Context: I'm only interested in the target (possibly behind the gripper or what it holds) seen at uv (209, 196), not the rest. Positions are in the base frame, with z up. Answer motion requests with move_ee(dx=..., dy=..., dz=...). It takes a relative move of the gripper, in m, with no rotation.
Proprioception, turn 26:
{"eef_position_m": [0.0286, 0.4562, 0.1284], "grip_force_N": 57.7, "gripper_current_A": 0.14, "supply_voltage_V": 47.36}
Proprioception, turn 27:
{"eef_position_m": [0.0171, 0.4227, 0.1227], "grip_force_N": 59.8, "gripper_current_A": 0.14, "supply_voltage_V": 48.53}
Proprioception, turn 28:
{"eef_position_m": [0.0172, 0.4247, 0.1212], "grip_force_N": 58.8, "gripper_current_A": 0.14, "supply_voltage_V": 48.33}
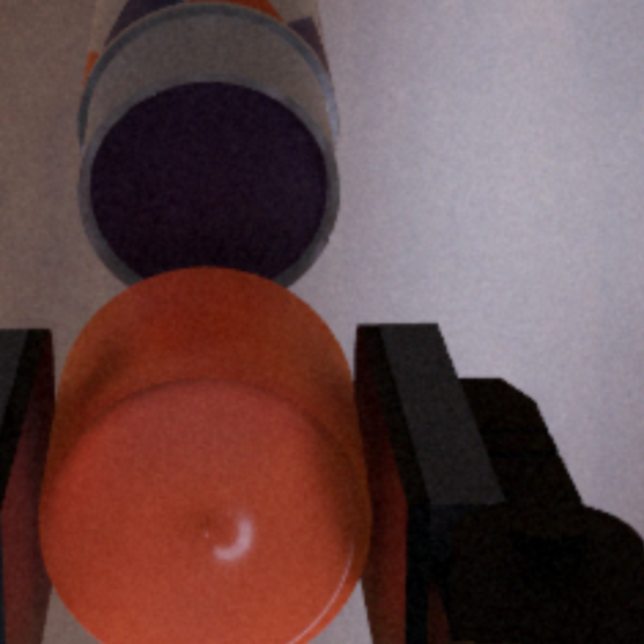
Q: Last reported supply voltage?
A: 48.33 V
